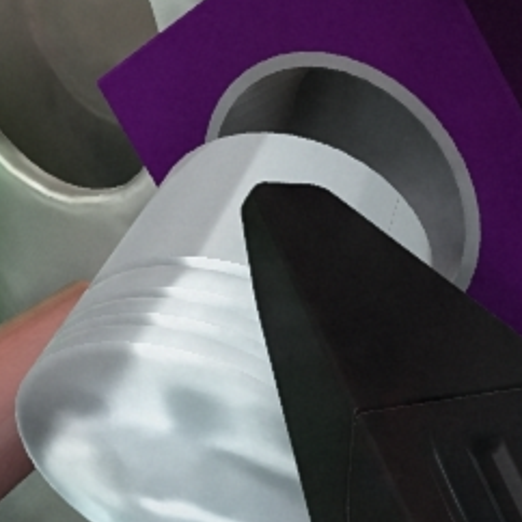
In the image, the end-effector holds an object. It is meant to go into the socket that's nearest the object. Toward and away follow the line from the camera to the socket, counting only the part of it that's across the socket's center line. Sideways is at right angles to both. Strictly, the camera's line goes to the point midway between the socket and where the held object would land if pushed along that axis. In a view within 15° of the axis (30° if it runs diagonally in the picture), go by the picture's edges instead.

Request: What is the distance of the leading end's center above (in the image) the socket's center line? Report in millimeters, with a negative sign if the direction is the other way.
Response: -1.8
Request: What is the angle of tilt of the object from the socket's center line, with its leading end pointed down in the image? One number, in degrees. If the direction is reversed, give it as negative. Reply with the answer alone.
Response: -18
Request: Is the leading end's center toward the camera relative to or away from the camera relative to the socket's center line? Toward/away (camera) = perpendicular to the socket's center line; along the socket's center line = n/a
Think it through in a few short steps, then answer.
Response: Leading end at [290, 252], socket at [328, 205]
Gap along the axis ≈ 9.0 mm
Pushed straight in, it lands at [319, 227]
Its miss has a component of 21.0 px away from the camera
Scale that way ≈ 4.69 px/mm
Offset = 21.0 / 4.69 = 4.5 mm
Answer: Away
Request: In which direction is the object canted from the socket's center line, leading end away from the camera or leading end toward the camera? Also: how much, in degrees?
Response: Away, 3°
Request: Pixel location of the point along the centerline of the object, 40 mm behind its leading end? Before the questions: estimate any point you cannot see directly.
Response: [194, 471]
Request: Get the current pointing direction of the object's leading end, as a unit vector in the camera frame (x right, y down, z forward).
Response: [0.27, -0.57, 0.77]
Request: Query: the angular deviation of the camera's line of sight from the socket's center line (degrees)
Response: 40°
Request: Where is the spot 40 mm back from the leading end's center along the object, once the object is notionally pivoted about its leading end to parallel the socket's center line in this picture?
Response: [108, 404]
